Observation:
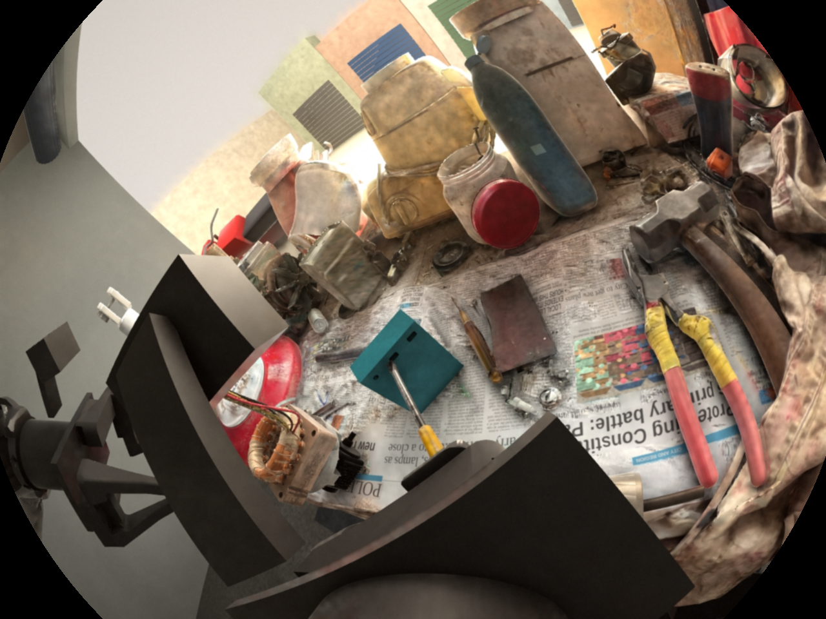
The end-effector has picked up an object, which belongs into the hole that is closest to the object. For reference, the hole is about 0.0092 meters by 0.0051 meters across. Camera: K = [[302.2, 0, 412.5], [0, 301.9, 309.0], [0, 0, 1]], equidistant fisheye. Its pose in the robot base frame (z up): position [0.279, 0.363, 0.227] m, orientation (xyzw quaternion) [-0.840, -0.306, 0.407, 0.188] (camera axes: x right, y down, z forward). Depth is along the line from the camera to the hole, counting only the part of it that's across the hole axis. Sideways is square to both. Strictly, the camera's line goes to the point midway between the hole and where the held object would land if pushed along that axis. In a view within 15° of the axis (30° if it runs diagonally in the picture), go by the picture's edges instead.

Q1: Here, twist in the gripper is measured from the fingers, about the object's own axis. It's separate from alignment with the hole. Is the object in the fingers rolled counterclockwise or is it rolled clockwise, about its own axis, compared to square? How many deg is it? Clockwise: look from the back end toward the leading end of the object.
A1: Unclear from this view: somewhere between 29 deg clockwise and 6 deg counterclockwise. A closer look or another angle would help.
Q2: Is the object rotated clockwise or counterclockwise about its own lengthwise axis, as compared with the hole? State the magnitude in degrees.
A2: Unclear from this view: somewhere between 17 deg clockwise and 19 deg counterclockwise. I'd look again from closer, or from another side.
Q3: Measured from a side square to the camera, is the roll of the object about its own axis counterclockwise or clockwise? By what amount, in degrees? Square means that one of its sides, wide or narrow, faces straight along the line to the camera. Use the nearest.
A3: Unclear from this view: probably between 18 deg clockwise and 17 deg counterclockwise. A closer look or another angle would help.
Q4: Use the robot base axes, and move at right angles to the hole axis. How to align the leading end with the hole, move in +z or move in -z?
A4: -z
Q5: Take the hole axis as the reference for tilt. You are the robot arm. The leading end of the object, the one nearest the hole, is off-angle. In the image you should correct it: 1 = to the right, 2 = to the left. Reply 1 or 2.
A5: 2
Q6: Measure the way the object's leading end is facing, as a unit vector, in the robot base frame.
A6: [-0.99, 0.12, -0.04]
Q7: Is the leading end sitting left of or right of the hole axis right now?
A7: Left
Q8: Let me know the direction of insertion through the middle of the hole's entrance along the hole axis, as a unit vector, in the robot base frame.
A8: [-1.00, 0.00, 0.00]
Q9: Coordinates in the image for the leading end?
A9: (389, 361)
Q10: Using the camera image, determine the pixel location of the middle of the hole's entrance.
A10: (393, 357)
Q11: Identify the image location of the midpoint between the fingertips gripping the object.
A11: (459, 491)
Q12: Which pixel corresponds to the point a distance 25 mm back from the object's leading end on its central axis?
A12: (400, 381)
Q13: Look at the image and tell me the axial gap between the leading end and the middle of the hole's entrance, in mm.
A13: 1.9
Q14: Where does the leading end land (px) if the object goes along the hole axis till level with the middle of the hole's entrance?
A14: (388, 360)
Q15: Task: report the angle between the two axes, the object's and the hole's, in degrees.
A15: 7
